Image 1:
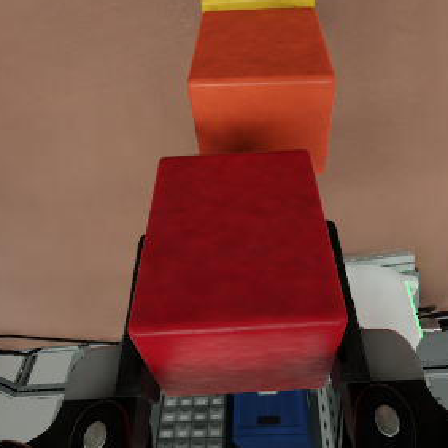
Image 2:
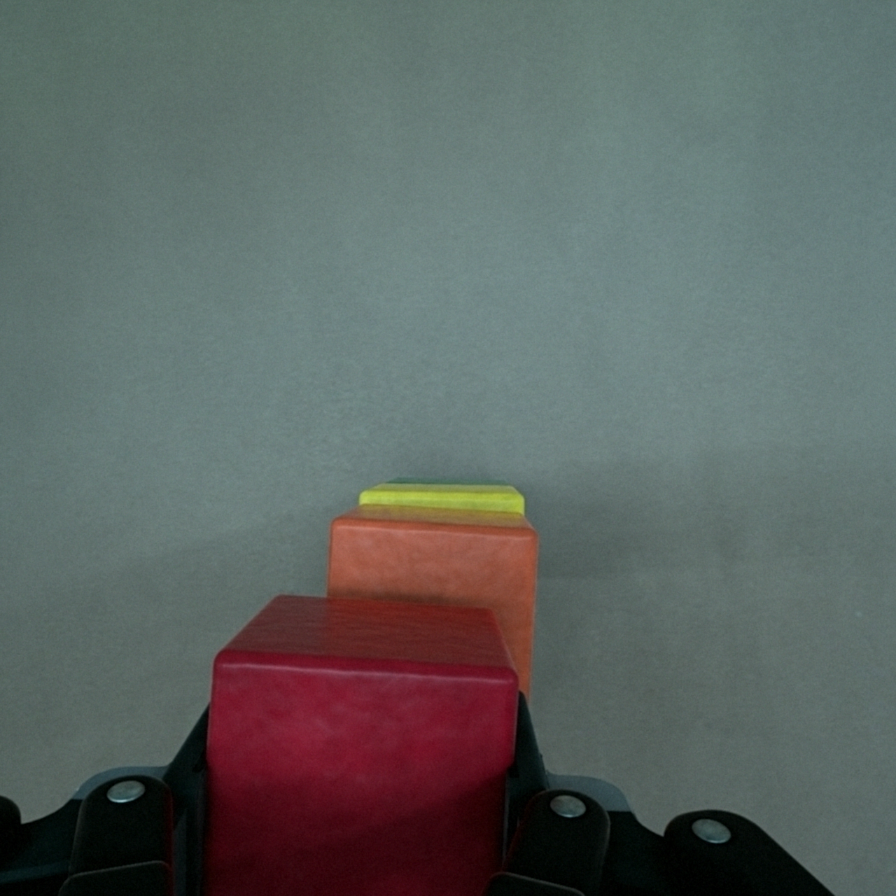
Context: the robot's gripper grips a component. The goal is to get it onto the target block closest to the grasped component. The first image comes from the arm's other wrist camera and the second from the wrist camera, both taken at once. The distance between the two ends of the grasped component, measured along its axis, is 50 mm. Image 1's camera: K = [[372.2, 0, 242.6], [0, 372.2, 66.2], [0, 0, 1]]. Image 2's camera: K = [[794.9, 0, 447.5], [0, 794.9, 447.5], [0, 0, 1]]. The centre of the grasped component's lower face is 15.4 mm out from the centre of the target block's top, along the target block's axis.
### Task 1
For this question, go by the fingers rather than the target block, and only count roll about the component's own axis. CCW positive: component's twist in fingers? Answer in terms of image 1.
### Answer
-2°
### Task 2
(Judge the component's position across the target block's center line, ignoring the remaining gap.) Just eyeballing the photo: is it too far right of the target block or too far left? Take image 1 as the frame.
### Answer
It's too far left.
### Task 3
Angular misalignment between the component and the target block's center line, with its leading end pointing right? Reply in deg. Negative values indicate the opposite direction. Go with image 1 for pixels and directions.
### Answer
-3
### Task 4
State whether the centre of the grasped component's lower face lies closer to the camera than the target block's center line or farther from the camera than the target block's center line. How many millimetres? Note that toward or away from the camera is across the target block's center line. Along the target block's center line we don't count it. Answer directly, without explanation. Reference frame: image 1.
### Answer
Farther, 15 mm
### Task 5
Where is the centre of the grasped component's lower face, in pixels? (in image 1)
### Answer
(237, 195)
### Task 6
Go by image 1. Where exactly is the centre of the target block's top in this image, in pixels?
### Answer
(262, 134)
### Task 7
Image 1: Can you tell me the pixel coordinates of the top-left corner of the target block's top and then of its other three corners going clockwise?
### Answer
(185, 83), (337, 79), (325, 176), (203, 178)
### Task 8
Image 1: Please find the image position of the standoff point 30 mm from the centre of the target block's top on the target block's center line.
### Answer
(264, 208)
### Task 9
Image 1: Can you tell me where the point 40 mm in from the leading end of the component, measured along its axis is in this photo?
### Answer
(241, 323)
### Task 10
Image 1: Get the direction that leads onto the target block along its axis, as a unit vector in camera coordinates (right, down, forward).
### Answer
[0.02, -0.60, 0.80]
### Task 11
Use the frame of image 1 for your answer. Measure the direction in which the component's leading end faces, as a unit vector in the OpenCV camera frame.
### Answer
[-0.03, -0.59, 0.80]
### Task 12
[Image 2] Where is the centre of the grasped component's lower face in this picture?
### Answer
(376, 710)
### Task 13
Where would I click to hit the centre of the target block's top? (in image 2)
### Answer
(428, 630)
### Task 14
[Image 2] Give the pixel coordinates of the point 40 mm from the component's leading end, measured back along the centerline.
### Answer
(361, 791)
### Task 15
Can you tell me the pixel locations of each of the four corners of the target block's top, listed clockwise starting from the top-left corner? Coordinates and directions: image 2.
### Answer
(330, 518), (539, 531), (526, 743), (317, 729)
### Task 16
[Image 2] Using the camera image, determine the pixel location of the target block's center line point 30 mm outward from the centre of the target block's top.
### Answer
(420, 665)
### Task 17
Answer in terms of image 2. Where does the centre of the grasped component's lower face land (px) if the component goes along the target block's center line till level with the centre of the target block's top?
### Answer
(384, 689)
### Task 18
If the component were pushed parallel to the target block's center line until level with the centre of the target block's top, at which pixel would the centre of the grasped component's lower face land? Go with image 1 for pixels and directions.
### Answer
(238, 160)
